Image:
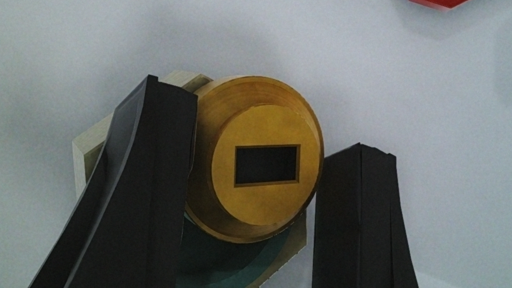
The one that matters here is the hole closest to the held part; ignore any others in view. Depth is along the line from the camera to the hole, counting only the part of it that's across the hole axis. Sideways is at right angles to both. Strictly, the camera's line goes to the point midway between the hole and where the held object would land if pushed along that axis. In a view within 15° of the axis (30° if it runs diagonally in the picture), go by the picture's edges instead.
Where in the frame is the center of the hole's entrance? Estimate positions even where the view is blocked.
(208, 205)
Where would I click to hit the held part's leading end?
(239, 154)
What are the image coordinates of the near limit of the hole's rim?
(138, 165)
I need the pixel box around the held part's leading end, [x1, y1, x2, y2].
[161, 75, 307, 233]
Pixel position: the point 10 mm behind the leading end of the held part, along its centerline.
(255, 160)
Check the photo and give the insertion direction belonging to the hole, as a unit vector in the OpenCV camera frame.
[-0.45, -0.10, 0.89]
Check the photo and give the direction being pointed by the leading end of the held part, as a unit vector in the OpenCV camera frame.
[-0.47, -0.06, 0.88]
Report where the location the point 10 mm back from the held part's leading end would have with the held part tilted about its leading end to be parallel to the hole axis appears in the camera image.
(254, 162)
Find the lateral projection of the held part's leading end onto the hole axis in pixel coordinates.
(210, 206)
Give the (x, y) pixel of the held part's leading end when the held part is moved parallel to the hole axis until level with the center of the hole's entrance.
(236, 153)
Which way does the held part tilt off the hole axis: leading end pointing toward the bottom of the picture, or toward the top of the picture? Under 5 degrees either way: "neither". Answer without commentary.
neither
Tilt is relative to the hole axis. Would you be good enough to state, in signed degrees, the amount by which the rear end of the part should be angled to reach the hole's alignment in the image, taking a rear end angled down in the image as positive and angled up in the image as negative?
+2°
